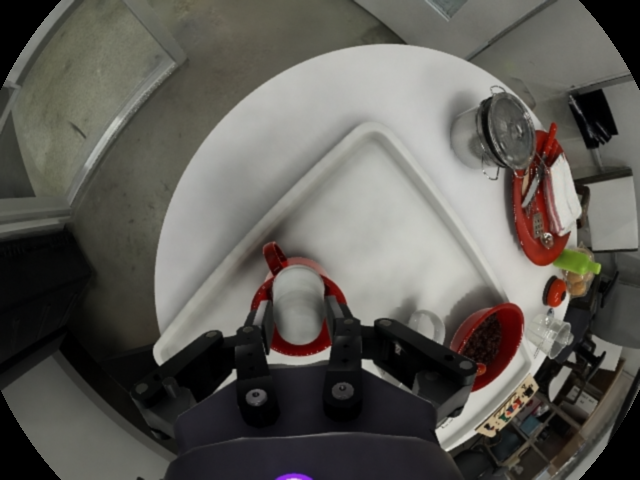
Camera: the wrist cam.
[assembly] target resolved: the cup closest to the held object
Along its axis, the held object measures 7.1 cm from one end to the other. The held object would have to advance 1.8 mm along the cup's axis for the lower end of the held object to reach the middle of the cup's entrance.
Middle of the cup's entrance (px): [299, 318]
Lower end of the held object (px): [298, 289]
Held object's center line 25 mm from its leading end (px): [298, 300]
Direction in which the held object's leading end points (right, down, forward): [-0.09, -0.15, 0.98]
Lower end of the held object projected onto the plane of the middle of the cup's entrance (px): [298, 288]
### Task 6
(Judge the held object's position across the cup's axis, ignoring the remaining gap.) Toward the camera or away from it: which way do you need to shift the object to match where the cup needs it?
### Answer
Away
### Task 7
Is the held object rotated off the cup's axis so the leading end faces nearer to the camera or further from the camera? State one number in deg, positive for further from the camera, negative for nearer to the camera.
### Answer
0
